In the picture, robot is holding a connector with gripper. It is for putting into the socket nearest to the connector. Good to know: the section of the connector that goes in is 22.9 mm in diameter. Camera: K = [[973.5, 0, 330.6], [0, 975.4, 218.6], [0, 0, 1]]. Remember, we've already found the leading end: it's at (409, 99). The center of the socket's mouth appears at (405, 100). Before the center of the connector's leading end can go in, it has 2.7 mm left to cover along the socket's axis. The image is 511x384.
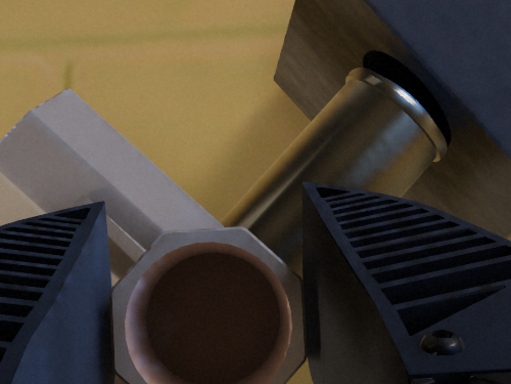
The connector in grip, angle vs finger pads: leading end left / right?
right

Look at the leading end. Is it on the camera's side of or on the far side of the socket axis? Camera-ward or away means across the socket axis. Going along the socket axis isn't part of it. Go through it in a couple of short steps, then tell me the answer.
Leading end at (409, 99), socket at (405, 100)
Gap along the axis ≈ 2.7 mm
Pushed straight in, it lands at (420, 90)
Its miss has a component of 17.2 px towards the camera
Scale that way ≈ 2.03 px/mm
Offset = 17.2 / 2.03 = 8.5 mm
Final answer: camera's side

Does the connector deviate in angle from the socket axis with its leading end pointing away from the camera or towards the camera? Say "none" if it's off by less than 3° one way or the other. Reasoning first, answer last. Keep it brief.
If it were straight, the connector would be seen about 68° from end-on
It's seen about 75° from end-on
Its tail end leans 75 - 68 = 7° away from the camera, so its leading end points towards the camera
Final answer: towards

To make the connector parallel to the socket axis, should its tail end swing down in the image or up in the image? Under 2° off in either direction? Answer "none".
up
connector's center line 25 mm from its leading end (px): (319, 201)
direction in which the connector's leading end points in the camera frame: [0.66, -0.74, 0.12]
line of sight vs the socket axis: 68°
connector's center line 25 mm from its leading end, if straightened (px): (309, 187)
